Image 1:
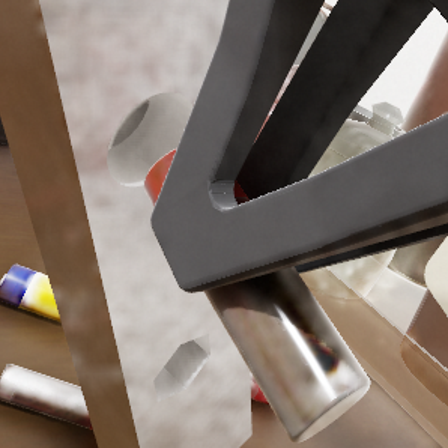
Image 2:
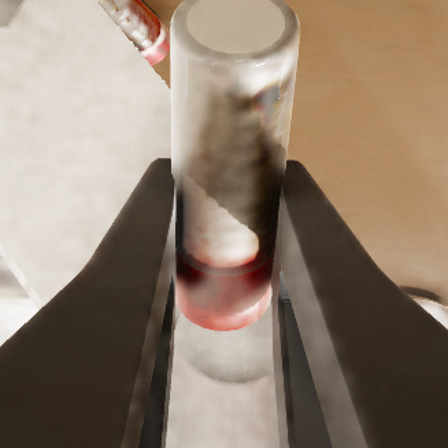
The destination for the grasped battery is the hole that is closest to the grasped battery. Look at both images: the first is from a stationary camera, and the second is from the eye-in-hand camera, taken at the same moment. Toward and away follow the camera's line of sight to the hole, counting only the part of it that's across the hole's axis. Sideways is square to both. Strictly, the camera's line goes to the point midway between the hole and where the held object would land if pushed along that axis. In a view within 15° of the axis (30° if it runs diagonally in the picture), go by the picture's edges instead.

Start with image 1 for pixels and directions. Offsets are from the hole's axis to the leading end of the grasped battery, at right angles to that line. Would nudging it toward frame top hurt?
No
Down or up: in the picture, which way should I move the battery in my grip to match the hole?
up
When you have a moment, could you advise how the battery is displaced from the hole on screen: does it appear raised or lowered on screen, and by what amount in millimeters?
Lowered, 1.0 mm
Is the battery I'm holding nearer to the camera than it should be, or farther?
It's farther than it should be.
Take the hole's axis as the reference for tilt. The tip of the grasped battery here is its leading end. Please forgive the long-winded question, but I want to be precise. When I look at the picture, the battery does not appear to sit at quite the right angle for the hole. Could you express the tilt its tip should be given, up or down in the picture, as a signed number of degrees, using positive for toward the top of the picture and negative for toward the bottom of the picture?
-18.3°
